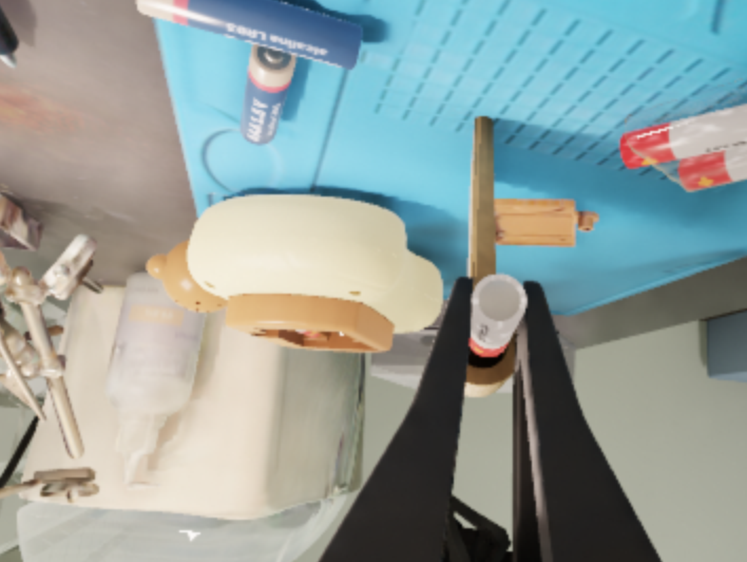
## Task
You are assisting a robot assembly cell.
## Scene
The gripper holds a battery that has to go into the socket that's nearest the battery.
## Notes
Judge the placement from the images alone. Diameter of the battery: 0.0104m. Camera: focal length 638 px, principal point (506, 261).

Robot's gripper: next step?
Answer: Move the battery 1.2 mm left and 1.1 mm toward the bottom of the picture. Then push it straight in.
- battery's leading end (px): (488, 337)
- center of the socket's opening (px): (483, 342)
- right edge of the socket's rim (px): (509, 342)
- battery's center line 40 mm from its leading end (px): (498, 304)
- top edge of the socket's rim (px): (483, 316)
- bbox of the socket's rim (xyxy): [456, 316, 508, 368]
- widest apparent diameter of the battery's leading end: 40 px
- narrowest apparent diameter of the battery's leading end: 40 px
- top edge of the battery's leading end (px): (488, 317)
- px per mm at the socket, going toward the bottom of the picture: 3.9
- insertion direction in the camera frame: [-0.08, 0.27, 0.96]
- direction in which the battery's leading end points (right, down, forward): [-0.08, 0.27, 0.96]
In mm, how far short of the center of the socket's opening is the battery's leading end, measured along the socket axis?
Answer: Unclear when looking along the axis: about 0 to 5 mm. A look from the side would help.
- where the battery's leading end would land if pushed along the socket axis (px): (487, 337)
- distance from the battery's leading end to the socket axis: 1.7 mm
